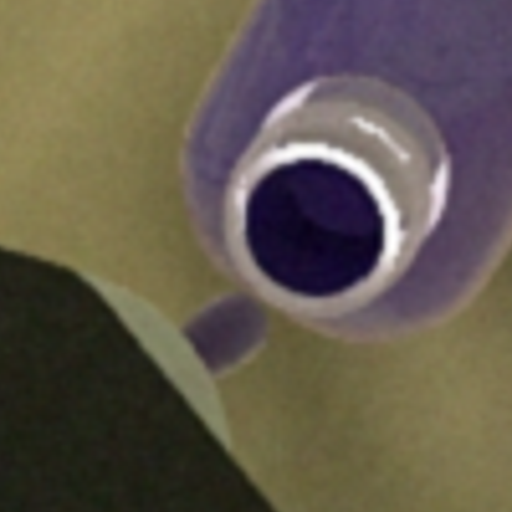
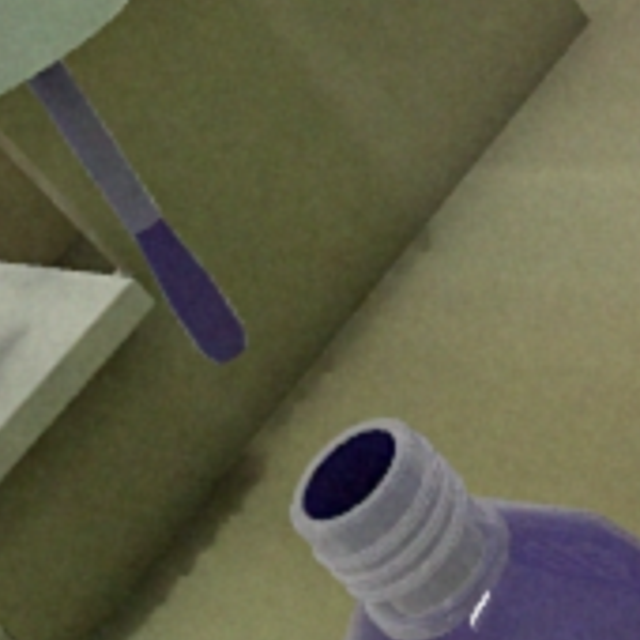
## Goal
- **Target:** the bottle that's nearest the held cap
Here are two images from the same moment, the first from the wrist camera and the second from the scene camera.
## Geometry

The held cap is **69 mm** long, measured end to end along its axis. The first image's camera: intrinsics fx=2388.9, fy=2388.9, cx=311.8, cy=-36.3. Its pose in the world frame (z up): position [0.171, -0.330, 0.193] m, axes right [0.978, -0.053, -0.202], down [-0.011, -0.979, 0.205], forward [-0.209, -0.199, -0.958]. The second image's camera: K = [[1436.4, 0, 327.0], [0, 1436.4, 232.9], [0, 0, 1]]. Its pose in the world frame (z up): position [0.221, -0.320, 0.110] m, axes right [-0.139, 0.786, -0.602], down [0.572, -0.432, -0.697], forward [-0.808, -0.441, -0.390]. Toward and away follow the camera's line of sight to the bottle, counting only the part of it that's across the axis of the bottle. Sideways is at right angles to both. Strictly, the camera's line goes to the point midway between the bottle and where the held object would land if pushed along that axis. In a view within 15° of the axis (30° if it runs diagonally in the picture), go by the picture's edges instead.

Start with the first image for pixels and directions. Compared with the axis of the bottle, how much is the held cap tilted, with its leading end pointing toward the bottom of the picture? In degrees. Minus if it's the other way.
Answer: +7

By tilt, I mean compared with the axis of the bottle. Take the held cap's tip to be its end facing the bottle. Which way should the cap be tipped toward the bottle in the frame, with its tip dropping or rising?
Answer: rising

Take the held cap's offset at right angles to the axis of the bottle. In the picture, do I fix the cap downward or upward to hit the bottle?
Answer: Fix it upward in the picture.

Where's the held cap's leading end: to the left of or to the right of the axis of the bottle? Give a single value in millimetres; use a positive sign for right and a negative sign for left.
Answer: -1

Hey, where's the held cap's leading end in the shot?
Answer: (243, 320)

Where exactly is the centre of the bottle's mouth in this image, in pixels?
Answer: (313, 228)

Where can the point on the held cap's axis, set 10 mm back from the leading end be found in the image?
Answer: (186, 360)

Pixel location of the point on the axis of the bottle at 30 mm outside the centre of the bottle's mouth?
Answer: (196, 409)

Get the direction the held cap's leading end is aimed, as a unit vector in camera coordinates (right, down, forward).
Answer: [0.29, -0.07, 0.96]

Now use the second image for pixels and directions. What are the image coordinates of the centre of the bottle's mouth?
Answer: (347, 473)

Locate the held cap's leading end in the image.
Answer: (231, 352)

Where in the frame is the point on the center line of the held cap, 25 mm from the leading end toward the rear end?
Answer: (51, 81)

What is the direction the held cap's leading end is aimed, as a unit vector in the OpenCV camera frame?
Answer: [0.48, 0.79, 0.38]

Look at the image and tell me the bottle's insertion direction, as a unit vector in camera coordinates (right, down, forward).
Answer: [0.60, 0.70, 0.39]

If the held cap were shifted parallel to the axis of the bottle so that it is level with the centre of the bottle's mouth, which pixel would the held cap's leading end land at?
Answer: (338, 466)

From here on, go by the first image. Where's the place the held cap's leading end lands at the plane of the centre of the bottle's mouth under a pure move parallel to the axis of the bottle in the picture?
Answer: (293, 245)
